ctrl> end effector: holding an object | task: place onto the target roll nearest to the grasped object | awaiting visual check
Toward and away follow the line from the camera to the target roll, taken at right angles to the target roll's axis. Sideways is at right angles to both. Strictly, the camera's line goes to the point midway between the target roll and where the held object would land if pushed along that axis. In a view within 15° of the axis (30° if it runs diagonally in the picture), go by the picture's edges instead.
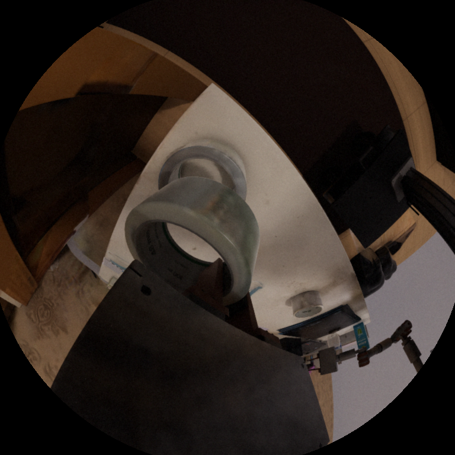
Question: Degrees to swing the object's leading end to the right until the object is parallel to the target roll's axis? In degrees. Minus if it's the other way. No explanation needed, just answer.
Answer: -12

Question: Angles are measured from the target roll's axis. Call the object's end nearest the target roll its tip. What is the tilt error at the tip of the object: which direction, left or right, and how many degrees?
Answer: Right, 12°

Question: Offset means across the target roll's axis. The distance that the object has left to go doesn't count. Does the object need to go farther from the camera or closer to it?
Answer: Closer to the camera, by 11.5 mm.

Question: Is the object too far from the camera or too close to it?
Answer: Too far from the camera, by 11.5 mm.

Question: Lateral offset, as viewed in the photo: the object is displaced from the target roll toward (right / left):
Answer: Right

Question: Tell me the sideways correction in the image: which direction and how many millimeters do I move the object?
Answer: Left, 15.9 mm

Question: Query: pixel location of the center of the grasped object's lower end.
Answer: (202, 231)

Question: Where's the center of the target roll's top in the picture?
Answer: (200, 191)

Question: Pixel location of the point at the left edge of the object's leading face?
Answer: (155, 206)

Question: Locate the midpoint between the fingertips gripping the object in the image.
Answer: (223, 278)

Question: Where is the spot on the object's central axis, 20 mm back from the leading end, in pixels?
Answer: (193, 245)

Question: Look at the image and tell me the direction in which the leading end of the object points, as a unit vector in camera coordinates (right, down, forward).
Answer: [0.27, -0.56, 0.78]

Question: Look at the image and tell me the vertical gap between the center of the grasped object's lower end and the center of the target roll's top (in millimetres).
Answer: 48.7

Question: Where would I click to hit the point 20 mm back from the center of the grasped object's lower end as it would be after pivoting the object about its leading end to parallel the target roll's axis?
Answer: (198, 247)

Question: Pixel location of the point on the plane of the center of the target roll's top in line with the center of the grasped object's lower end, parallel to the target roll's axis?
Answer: (210, 204)
